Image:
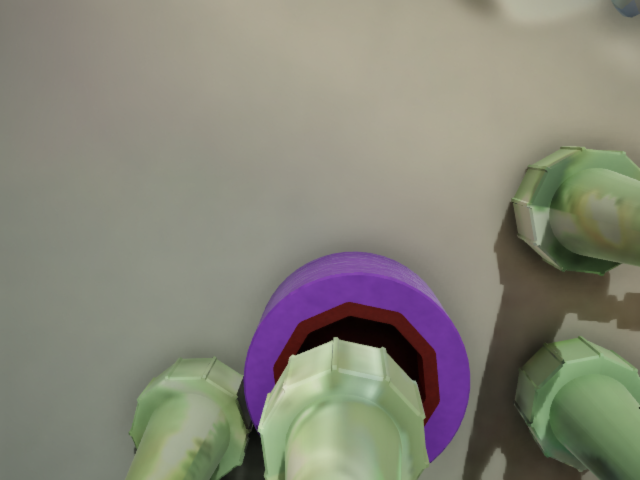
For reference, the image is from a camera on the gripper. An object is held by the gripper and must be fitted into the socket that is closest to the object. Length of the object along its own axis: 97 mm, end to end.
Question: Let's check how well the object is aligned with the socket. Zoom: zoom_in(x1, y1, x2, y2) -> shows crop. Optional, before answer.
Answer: zoom_in(160, 140, 500, 480)
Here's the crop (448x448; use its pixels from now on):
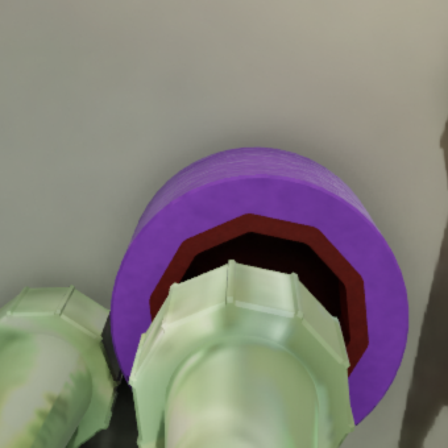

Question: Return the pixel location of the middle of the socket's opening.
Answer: (259, 322)

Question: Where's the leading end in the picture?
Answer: (242, 356)

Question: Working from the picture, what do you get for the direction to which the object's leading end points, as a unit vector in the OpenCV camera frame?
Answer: [0.04, -0.20, 0.98]

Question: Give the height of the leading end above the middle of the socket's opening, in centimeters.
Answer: 1.86

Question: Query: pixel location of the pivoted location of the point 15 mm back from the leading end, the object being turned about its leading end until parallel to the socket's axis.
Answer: (243, 400)

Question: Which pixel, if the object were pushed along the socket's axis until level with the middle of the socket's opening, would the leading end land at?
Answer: (241, 313)

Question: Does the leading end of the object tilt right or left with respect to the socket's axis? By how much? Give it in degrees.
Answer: 1° right

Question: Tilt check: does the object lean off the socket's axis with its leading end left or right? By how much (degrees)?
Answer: 1° right

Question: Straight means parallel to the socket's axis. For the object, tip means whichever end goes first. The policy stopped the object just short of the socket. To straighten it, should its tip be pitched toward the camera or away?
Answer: Its tip should be pitched away from the camera.

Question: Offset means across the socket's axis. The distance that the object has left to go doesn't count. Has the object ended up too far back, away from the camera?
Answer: No

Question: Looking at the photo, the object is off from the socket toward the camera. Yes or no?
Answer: Yes

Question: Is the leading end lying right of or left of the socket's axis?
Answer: left

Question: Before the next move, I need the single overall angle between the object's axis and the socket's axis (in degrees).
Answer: 3
